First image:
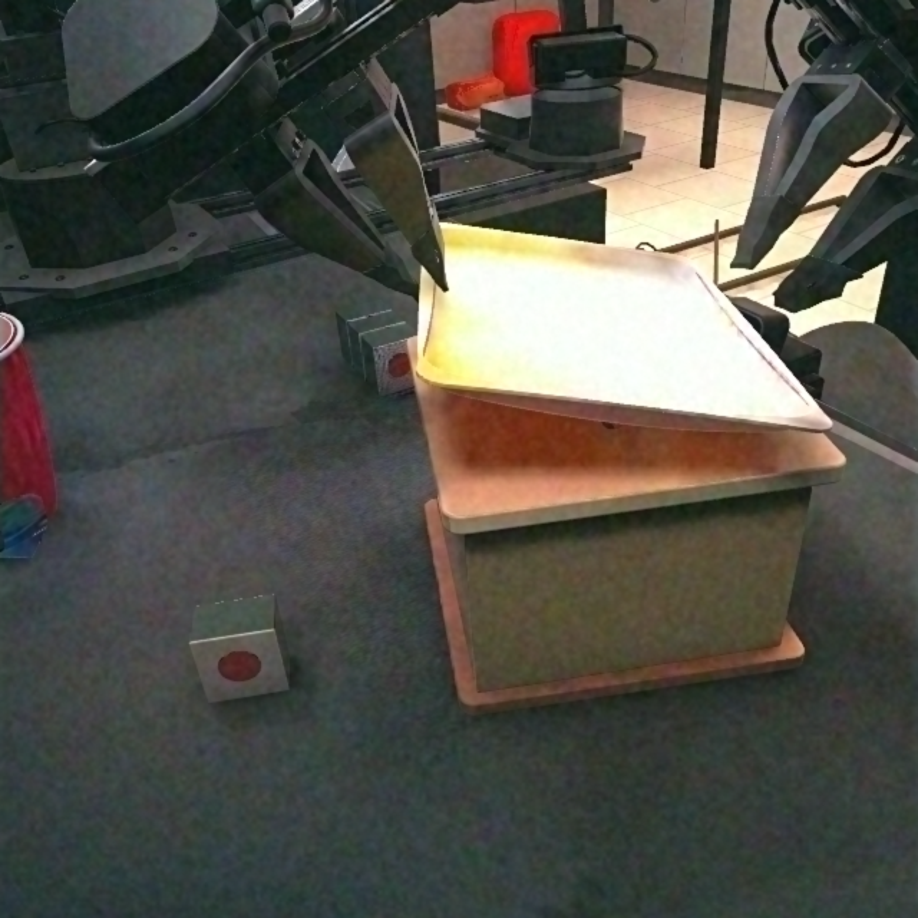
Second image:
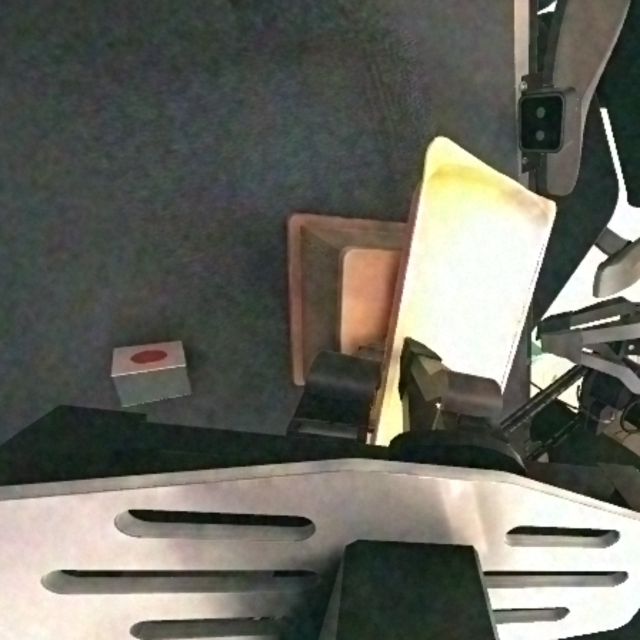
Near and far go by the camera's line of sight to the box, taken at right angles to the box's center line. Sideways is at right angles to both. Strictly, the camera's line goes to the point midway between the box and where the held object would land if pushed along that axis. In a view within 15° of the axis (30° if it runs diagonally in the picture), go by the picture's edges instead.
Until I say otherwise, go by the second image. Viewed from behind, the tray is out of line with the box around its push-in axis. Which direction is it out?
Clockwise
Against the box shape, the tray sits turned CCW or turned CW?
CW
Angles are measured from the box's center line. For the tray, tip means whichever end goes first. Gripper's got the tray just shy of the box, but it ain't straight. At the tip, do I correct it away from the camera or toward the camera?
Away
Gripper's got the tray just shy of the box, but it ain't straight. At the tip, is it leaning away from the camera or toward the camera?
Toward
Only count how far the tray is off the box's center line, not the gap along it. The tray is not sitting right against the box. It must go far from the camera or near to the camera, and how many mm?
Far from the camera, by 13.1 mm.
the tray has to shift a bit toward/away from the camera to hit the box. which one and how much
away, 13.1 mm
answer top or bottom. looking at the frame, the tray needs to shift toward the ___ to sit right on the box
bottom
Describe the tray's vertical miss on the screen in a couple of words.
Too far up
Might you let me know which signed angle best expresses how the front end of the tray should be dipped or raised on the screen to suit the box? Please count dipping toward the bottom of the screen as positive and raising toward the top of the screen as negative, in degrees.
-10°
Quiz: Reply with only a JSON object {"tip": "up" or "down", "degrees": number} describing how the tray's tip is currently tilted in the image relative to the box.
{"tip": "down", "degrees": 10}
